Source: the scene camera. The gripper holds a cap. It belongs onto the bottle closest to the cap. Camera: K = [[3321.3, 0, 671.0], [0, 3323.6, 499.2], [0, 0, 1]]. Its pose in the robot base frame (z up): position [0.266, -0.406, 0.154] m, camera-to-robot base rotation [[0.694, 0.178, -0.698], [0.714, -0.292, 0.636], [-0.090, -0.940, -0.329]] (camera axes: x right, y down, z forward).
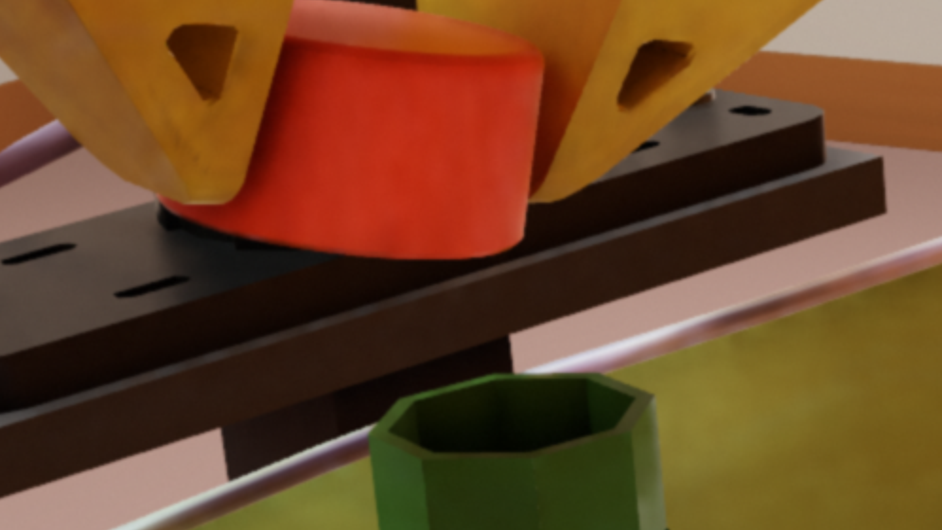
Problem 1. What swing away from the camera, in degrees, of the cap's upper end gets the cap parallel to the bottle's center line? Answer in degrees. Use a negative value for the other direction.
-3

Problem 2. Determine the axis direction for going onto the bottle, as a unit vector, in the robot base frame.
[0.00, 0.00, -1.00]

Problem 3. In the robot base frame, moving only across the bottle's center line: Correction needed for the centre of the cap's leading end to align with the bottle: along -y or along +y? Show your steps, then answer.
Move right ≈ 11.2 mm, along [0.62, 0.78, 0.00]
Move farther from the camera ≈ 0.5 mm, along [-0.78, 0.62, 0.00]
y: 11.2 × 0.78 + 0.5 × 0.62 = 9.0 mm
=> +y

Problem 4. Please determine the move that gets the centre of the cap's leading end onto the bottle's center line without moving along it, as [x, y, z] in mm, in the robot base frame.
[6.6, 9.1, 0.0]

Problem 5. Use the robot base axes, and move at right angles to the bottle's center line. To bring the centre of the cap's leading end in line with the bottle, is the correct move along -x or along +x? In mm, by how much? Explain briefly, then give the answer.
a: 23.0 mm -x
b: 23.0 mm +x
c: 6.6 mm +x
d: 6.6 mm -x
Move right ≈ 11.2 mm, along [0.62, 0.78, 0.00]
Move farther from the camera ≈ 0.5 mm, along [-0.78, 0.62, 0.00]
x: 11.2 × 0.62 + 0.5 × -0.78 = 6.6 mm
=> c

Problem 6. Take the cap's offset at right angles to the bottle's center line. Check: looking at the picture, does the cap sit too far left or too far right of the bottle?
Too far left

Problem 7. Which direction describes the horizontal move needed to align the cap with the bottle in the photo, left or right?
Right

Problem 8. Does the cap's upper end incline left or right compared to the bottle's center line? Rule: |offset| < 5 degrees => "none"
Right

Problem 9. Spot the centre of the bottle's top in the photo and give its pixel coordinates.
[513, 413]

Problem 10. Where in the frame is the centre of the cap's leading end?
[340, 219]

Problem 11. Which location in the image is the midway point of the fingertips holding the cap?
[336, 192]

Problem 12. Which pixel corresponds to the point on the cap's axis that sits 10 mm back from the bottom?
[354, 86]

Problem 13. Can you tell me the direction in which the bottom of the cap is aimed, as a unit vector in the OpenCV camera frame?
[-0.13, 0.96, 0.25]

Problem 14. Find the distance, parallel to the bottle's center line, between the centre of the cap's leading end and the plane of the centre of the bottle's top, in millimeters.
16.7 mm

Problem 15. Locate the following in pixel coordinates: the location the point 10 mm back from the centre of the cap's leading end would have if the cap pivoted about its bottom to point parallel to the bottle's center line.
[323, 87]

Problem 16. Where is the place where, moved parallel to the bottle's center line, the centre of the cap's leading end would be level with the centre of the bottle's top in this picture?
[367, 432]

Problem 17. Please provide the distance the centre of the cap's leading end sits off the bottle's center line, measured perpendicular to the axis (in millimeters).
11.2 mm
